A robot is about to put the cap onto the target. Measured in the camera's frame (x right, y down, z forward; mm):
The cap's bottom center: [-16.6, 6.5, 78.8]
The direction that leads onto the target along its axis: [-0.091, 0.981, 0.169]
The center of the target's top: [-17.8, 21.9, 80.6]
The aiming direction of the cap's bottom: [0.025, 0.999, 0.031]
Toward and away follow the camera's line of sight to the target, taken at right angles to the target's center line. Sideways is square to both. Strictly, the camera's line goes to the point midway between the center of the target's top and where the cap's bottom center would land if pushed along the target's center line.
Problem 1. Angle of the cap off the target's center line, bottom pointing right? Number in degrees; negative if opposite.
5

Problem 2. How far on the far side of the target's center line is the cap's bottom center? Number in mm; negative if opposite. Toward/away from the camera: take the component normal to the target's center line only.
0.9

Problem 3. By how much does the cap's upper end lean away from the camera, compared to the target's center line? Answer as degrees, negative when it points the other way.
9
